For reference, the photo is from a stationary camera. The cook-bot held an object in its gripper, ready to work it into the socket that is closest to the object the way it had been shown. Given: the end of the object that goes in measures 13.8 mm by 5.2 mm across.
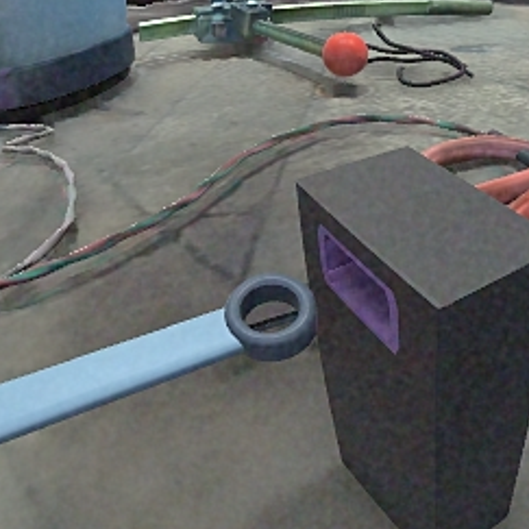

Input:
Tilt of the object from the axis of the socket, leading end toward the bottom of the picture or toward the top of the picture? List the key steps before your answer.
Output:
Leading end at (313, 301)
50 mm back along its center line: (9, 409)
If it were straight, that would be at (9, 435)
The difference has a component of 23.8 px toward the top of the picture
At about 7.51 px/mm, that's 23.8 / 7.51 = 3.2 mm
Its rear end leans asin(3.2 / 50) = 4° that way, so its leading end points toward the bottom of the picture
=> Down
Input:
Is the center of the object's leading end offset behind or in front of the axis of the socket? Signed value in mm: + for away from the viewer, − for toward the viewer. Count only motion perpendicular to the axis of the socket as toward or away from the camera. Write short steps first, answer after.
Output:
Leading end at (313, 301), socket at (355, 286)
Gap along the axis ≈ 5.8 mm
Pushed straight in, it lands at (346, 287)
Its miss has a component of 8.4 px away from the viewer
Scale that way ≈ 2.37 px/mm
Offset = 8.4 / 2.37 = 3.5 mm
=> 3.5
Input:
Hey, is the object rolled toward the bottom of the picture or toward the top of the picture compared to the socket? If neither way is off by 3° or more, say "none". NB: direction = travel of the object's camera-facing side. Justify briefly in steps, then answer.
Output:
Across its leading end, its midline runs from (303, 282) to (325, 321)
Matched to the socket, that would run from (303, 285) to (324, 318)
So it's rolled about 11° toward the bottom of the picture
=> Down
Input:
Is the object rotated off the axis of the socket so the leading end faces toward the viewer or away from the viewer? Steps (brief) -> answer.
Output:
If it were straight, the object would be seen about 73° from end-on
It's seen about 78° from end-on
Its rear end leans 78 - 73 = 5° away from the viewer, so its leading end points toward the viewer
=> Toward
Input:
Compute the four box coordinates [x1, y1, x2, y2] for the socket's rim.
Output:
[322, 231, 391, 345]
